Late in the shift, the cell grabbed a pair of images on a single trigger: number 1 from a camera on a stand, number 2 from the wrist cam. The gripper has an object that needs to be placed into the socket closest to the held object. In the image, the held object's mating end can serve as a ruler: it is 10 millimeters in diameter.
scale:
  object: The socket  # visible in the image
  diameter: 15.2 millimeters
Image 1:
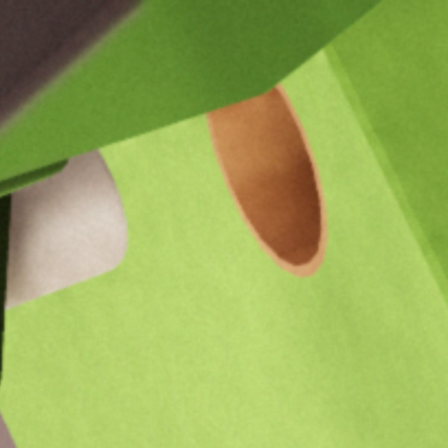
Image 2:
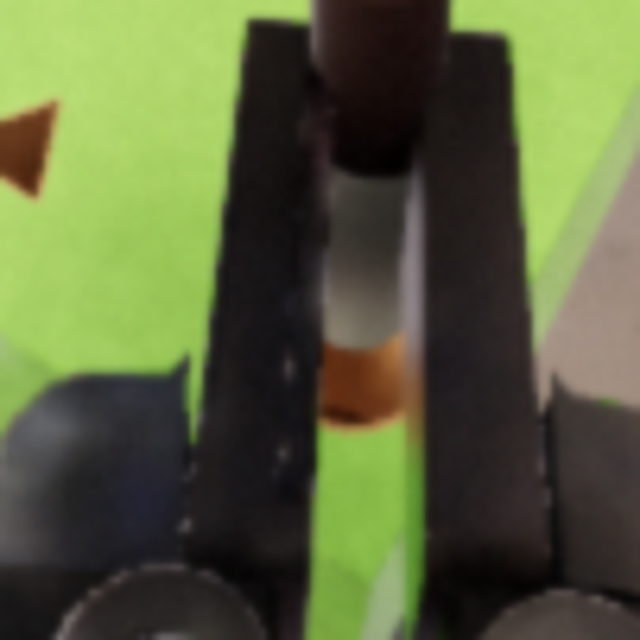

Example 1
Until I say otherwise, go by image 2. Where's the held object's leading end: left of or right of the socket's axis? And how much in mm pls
0 mm
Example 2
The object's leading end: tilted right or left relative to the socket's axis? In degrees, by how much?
1° right
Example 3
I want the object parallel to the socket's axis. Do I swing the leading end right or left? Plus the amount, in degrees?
1° left
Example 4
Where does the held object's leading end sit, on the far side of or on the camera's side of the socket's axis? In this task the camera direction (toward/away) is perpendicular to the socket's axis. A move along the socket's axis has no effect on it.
Camera's side
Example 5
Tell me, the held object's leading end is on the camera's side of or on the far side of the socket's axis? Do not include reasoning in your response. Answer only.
Camera's side
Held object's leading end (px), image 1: (94, 194)
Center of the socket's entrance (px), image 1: (264, 157)
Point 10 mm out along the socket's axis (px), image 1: (132, 206)
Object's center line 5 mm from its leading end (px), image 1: (27, 219)
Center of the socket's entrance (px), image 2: (349, 347)
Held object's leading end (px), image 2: (355, 301)
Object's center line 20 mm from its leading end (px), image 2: (371, 166)
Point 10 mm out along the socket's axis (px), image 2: (358, 291)
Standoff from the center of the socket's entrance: 13 mm
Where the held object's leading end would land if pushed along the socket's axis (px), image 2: (343, 375)
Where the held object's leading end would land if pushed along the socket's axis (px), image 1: (268, 130)
